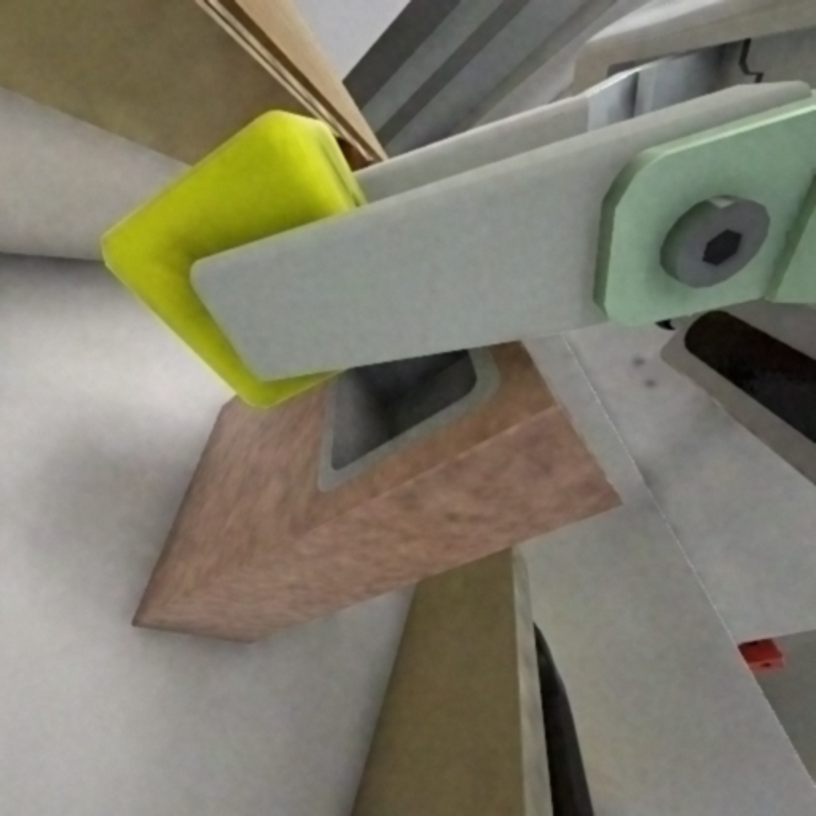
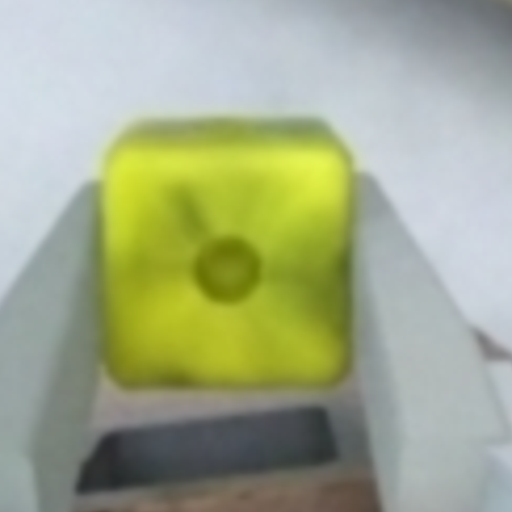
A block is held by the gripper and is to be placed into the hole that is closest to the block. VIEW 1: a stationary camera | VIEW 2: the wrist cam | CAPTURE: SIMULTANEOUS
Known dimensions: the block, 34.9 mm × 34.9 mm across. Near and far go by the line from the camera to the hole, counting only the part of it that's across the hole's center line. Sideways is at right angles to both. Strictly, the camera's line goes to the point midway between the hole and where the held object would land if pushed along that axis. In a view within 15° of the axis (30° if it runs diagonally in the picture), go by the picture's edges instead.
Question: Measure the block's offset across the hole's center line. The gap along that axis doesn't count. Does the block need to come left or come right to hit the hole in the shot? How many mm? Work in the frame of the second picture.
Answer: Left, 4 mm

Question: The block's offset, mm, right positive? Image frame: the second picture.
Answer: 4 mm

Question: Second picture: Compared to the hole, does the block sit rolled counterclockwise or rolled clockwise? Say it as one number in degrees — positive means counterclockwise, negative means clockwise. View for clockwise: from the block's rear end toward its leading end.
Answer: 2

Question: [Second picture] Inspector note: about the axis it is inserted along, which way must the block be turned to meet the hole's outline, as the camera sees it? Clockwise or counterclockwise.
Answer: clockwise

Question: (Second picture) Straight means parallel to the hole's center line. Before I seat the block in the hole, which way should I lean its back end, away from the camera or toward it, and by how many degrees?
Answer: Away from the camera, by 11 degrees.

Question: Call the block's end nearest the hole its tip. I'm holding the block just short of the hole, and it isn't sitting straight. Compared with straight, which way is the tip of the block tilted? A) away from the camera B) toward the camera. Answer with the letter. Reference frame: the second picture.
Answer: A

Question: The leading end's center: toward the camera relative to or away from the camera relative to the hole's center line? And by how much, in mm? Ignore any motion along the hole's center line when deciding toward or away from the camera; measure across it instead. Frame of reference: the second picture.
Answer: away, 4 mm

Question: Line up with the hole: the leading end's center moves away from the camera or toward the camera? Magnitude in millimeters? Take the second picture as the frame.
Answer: toward, 4 mm

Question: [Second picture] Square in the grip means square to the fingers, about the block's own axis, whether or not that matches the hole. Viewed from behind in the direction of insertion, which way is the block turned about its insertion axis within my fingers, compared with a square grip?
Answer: Anticlockwise

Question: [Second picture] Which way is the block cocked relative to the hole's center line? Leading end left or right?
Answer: left

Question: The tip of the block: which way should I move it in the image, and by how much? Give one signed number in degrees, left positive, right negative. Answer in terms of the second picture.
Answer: -6°

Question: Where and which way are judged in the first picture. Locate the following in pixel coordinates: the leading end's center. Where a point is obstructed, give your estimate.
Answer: [340, 340]

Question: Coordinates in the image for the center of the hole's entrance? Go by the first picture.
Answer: [392, 375]

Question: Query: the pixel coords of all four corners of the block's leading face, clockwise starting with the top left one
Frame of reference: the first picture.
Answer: [294, 338], [405, 279], [413, 342], [257, 418]

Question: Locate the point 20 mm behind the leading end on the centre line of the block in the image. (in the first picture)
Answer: [280, 255]

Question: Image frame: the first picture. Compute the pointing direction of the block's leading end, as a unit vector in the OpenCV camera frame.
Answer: [0.46, 0.69, 0.56]

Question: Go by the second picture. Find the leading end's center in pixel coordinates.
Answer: [227, 352]

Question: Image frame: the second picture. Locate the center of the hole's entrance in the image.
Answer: [209, 445]

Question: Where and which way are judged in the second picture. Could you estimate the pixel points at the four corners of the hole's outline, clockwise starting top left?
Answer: [105, 431], [324, 404], [341, 462], [64, 496]

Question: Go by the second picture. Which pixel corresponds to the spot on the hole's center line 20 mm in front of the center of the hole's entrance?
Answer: [194, 309]

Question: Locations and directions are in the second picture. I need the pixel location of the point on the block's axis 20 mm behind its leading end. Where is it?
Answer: [227, 224]

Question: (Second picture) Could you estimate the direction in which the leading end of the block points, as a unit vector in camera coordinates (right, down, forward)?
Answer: [-0.01, 1.00, 0.08]

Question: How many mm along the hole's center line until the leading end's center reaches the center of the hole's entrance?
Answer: 13 mm

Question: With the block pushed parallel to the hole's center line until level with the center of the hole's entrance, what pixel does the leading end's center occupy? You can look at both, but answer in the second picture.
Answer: [236, 435]

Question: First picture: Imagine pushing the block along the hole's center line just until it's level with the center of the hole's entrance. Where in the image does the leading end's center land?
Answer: [377, 373]

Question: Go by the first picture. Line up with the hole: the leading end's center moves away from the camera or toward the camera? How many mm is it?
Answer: toward, 5 mm

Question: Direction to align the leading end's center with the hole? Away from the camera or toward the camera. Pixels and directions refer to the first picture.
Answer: toward
